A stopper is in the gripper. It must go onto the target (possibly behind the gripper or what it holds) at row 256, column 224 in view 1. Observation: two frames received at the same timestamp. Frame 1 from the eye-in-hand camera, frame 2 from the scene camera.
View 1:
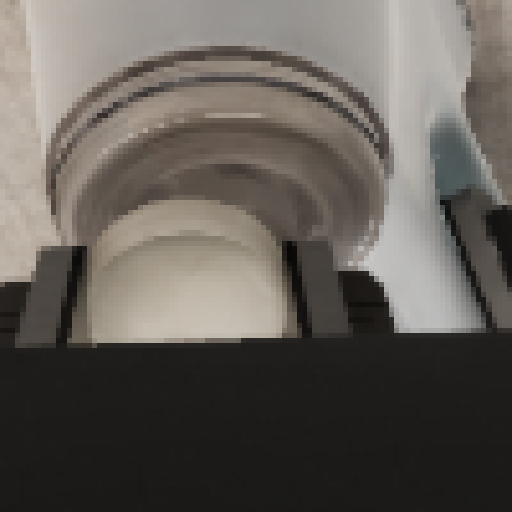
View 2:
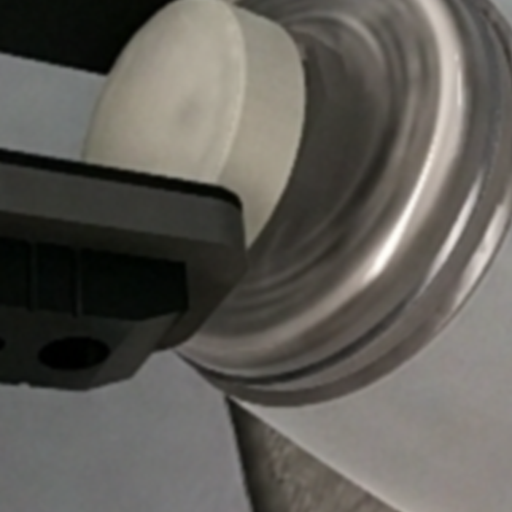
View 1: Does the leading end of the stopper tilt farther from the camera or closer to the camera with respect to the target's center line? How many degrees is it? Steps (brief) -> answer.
If it were straight, the stopper would be seen about 51° from end-on
It's seen about 39° from end-on
Its back end leans 51 - 39 = 12° closer to the camera, so its leading end points farther from the camera
Answer: Farther, 12°
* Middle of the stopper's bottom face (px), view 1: (186, 278)
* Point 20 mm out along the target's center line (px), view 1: (230, 362)
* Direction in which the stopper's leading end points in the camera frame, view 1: [-0.05, -0.59, 0.81]
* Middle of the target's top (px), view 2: (241, 119)
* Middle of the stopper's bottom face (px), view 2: (217, 149)
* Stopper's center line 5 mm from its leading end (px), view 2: (179, 135)
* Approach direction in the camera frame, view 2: [0.56, 0.43, 0.71]
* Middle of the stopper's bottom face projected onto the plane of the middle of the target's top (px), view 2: (242, 164)
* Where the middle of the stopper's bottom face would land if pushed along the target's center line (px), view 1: (185, 257)
